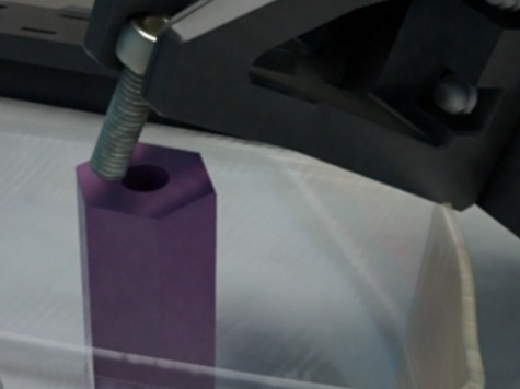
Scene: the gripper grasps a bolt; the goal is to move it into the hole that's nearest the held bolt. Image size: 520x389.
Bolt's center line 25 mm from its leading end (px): (156, 37)
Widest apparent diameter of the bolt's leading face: 38 px
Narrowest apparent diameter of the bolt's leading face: 21 px
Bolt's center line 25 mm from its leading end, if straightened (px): (99, 28)
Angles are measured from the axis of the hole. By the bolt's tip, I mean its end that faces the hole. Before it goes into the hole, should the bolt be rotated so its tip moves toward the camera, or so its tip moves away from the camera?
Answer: It should be rotated so its tip moves toward the camera.
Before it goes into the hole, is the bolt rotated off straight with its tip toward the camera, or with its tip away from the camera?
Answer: It's rotated with its tip away from the camera.
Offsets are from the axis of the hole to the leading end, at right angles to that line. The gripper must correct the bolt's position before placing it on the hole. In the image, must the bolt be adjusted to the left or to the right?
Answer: To the right
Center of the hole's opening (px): (144, 178)
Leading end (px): (105, 172)
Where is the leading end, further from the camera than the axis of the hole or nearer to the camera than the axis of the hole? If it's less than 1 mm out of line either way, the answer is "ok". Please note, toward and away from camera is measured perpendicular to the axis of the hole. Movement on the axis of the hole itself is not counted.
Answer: Nearer
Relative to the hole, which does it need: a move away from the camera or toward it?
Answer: away
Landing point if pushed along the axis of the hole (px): (106, 201)
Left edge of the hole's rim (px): (119, 179)
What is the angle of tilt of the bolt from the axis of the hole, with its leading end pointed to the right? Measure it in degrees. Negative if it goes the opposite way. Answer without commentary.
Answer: -19.0
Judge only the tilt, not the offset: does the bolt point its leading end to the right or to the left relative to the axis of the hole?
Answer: Left
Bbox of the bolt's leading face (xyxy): [87, 160, 124, 184]
